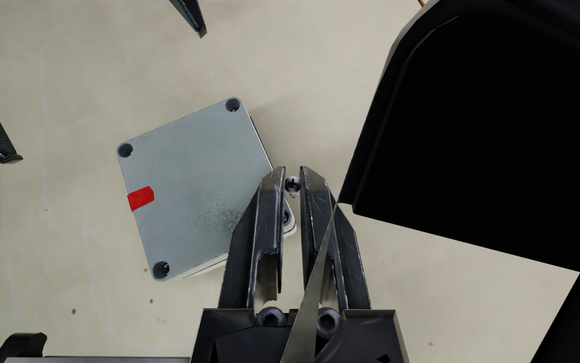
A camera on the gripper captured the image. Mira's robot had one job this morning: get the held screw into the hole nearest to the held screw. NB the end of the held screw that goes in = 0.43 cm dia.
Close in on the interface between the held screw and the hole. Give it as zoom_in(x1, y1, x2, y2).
zoom_in(250, 160, 350, 260)
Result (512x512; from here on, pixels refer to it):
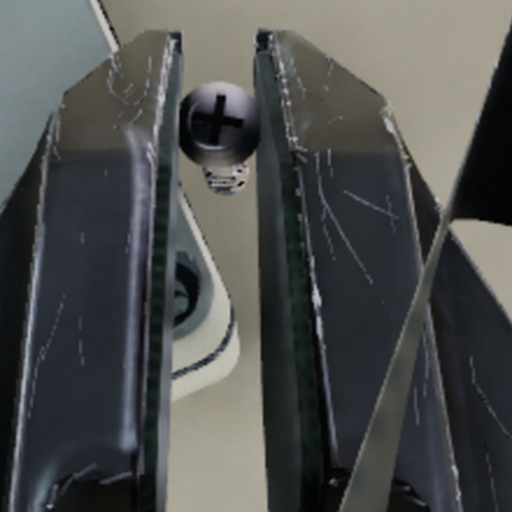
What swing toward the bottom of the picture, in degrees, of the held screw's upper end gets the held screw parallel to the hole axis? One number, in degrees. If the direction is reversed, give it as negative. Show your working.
Leading end at (226,176)
20 mm back along its center line: (219,130)
If it were straight, that would be at (216,127)
The difference has a component of 2.9 px toward the bottom of the picture
At about 11.61 px/mm, that's 2.9 / 11.61 = 0.2 mm
Its upper end leans asin(0.2 / 20) = 1° that way, so its leading end points toward the top of the picture
Answer: -1
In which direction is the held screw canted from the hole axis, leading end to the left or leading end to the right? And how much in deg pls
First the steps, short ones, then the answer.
Leading end at (226,176)
20 mm back along its center line: (219,130)
If it were straight, that would be at (216,127)
The difference has a component of 2.7 px to the right
At about 11.93 px/mm, that's 2.7 / 11.93 = 0.2 mm
Its upper end leans asin(0.2 / 20) = 1° that way, so its leading end points to the left
Answer: left, 1°
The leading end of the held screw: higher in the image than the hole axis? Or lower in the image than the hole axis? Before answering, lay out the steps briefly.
Leading end at (226,176), hole at (157,287)
Gap along the axis ≈ 0.5 mm
Pushed straight in, it lands at (227,177)
Its miss has a component of 109.7 px toward the top of the picture
Scale that way ≈ 10.23 px/mm
Offset = 109.7 / 10.23 = 10.7 mm
Answer: higher
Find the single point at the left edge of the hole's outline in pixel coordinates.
(114,288)
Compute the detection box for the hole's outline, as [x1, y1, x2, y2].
[114, 245, 199, 330]
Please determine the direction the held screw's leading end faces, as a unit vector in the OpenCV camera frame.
[0.05, 0.24, 0.97]
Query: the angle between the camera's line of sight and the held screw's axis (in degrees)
11°
